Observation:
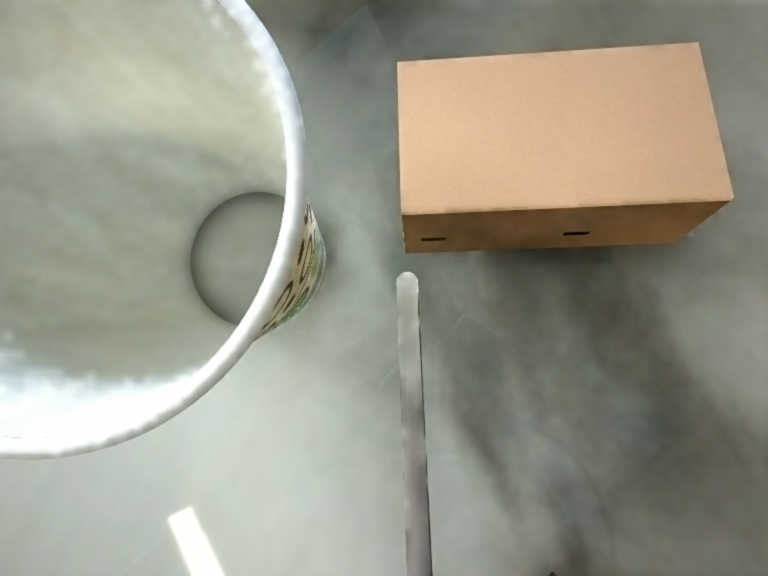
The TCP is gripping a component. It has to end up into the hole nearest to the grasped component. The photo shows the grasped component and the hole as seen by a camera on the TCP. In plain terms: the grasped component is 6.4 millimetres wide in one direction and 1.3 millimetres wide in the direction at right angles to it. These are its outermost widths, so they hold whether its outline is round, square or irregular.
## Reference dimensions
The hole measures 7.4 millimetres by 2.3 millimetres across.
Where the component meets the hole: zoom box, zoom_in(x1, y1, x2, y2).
zoom_in(310, 180, 500, 370)
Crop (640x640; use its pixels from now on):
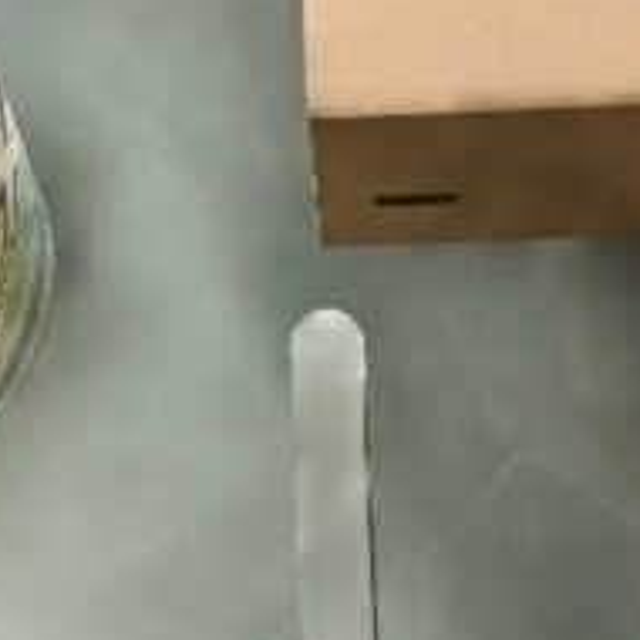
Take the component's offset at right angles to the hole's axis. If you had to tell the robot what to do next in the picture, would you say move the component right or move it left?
I'd say move it right.
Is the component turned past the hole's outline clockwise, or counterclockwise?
counterclockwise
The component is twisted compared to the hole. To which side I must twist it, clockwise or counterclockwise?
Clockwise
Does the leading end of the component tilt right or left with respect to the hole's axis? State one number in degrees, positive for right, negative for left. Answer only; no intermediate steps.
-0.8
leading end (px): [325, 311]
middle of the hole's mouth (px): [414, 200]
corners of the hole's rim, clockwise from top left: [372, 196], [457, 193], [456, 203], [372, 206]
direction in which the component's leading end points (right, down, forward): [-0.03, -0.96, 0.29]
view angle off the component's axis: 71.3 deg
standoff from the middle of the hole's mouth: 9.9 mm
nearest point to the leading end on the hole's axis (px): [419, 307]
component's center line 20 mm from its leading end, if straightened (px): [331, 538]
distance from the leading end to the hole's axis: 8.2 mm
